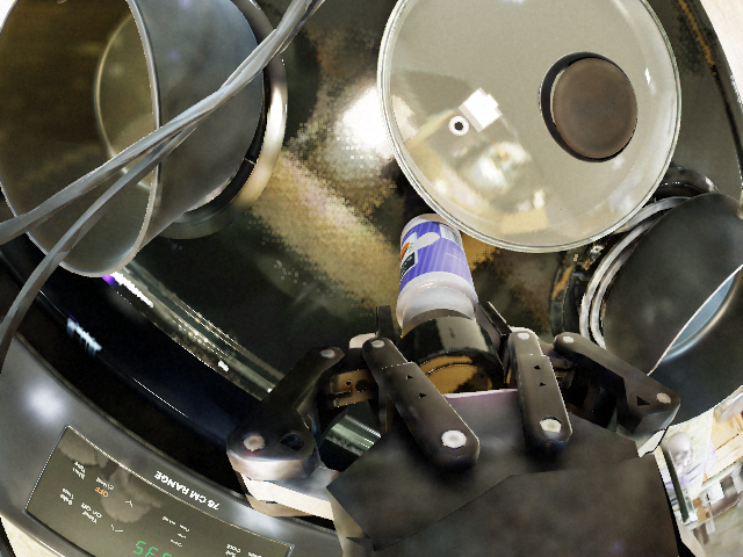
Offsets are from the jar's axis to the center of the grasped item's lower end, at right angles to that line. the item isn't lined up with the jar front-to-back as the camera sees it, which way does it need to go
back, away from the camera
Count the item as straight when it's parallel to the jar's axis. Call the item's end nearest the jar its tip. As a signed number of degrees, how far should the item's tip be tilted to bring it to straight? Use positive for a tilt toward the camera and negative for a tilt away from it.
+4.8°
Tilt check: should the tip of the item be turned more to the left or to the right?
right
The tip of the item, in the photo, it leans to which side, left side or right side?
left
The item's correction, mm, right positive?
-1.2 mm
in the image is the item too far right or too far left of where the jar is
too far right
